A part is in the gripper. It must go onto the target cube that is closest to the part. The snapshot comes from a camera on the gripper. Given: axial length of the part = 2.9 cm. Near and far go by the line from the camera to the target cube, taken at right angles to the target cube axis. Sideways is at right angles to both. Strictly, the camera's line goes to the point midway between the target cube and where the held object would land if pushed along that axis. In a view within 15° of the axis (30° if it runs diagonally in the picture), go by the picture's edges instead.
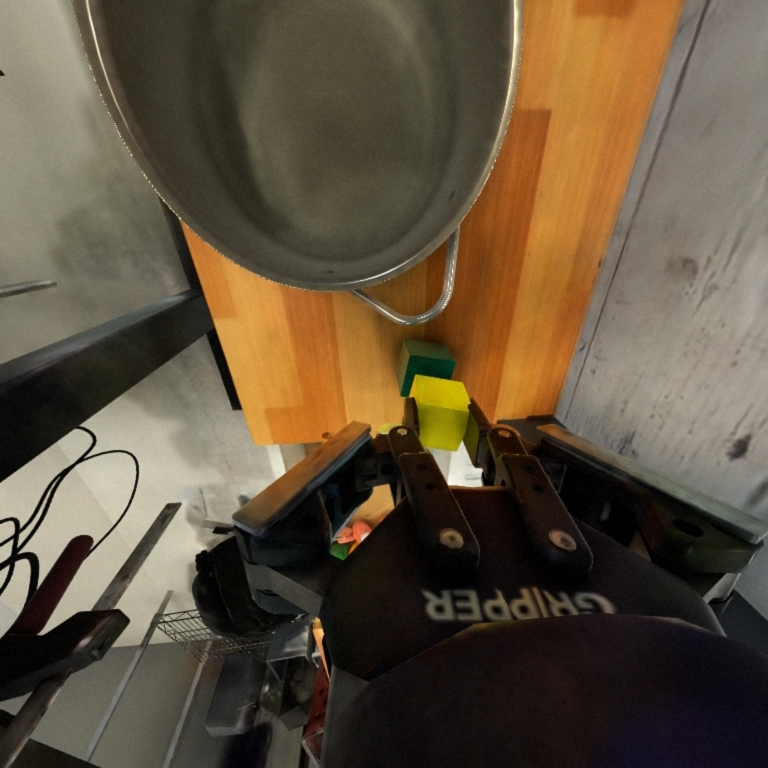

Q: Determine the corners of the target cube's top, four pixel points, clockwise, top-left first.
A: (409, 354), (457, 361), (444, 402), (399, 397)
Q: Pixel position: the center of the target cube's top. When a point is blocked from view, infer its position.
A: (427, 379)
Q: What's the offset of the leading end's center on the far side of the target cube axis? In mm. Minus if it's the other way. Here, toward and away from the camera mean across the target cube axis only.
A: +8
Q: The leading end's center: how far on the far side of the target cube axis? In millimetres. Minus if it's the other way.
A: +8
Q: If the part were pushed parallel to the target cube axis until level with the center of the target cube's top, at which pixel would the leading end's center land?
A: (430, 391)
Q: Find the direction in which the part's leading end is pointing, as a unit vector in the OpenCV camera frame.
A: [0.02, -0.54, 0.84]
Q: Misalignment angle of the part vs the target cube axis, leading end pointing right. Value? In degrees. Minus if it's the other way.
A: +6
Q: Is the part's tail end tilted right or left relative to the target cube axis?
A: left
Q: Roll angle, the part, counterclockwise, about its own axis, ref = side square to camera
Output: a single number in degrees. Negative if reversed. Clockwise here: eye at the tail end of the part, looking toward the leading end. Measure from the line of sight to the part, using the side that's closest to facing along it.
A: -25
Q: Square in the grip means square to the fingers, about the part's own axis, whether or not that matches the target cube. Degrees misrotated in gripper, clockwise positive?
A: +11°
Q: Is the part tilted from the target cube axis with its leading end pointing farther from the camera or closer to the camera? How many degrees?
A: closer, 1°
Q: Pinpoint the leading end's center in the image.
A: (432, 397)
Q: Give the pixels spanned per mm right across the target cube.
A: 1.6
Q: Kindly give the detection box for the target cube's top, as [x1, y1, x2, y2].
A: [399, 354, 457, 402]
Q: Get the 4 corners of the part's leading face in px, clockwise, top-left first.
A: (415, 373), (462, 381), (448, 419), (404, 411)
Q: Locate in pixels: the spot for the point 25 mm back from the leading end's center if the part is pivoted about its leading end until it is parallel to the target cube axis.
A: (442, 421)
